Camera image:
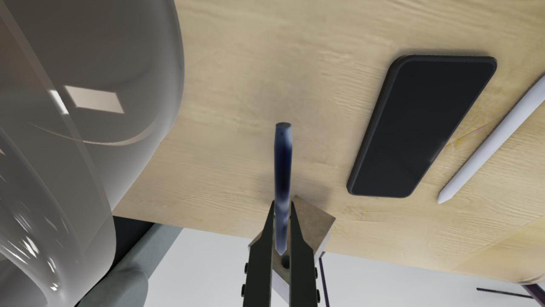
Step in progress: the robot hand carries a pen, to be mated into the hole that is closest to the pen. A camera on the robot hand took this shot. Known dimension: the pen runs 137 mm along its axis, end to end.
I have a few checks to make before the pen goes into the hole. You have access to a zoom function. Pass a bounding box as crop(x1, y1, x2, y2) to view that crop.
crop(220, 207, 320, 307)
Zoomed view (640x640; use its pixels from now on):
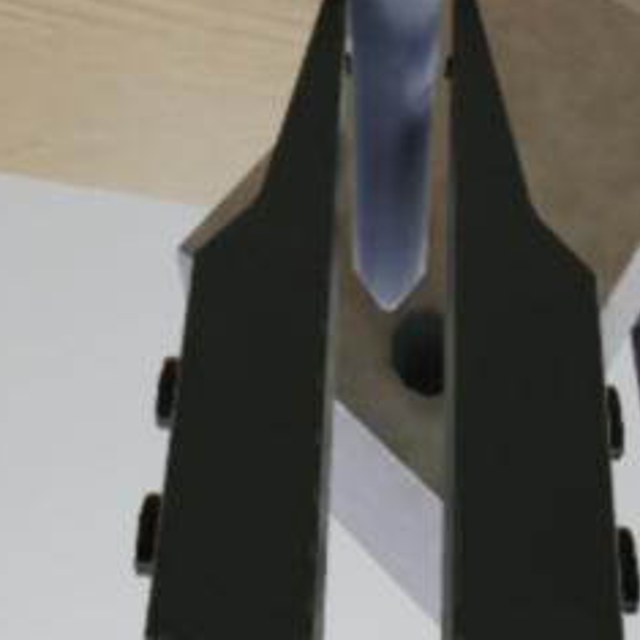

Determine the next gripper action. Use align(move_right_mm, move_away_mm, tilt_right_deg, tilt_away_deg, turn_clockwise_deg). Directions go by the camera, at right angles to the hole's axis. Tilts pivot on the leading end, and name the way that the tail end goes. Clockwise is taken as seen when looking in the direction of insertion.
align(6.8, -1.8, 0, -1, 0)

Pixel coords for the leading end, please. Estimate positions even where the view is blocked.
[388, 299]

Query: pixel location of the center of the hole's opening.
[428, 352]

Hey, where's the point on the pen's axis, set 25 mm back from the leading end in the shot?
[390, 211]

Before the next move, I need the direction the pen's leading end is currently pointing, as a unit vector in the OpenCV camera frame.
[0.02, 0.84, 0.55]

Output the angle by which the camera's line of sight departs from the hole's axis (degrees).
23

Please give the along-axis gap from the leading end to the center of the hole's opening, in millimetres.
11.8

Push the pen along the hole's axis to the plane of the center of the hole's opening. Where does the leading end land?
[387, 335]
